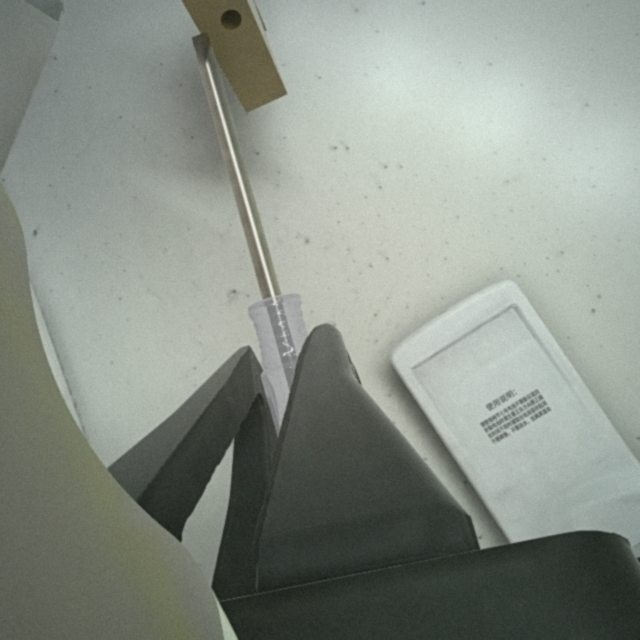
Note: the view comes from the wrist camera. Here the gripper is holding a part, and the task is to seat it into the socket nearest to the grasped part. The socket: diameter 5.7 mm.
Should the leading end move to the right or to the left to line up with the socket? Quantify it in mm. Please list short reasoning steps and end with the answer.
Leading end at (199, 35), socket at (231, 19)
Gap along the axis ≈ 6.1 mm
Pushed straight in, it lands at (194, 18)
Its miss has a component of 34.4 px to the left
Scale that way ≈ 3.8 px/mm
Offset = 34.4 / 3.8 = 9.1 mm
Answer: right, 9.1 mm

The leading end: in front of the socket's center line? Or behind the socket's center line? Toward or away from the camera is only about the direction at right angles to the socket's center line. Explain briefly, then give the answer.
Leading end at (199, 35), socket at (231, 19)
Gap along the axis ≈ 6.1 mm
Pushed straight in, it lands at (194, 18)
Its miss has a component of 11.7 px toward the viewer
Scale that way ≈ 3.64 px/mm
Offset = 11.7 / 3.64 = 3.2 mm
Answer: in front

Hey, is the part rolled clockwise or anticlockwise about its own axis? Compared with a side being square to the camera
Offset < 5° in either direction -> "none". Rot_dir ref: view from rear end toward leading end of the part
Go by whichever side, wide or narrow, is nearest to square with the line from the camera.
anticlockwise

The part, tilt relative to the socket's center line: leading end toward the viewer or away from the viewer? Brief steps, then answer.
If it were straight, the part would be seen about 38° from end-on
It's seen about 53° from end-on
Its rear end leans 53 - 38 = 15° away from the viewer, so its leading end points toward the viewer
Answer: toward
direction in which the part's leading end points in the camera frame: [-0.27, -0.96, 0.08]
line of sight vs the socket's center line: 37°
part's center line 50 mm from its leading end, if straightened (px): (247, 192)
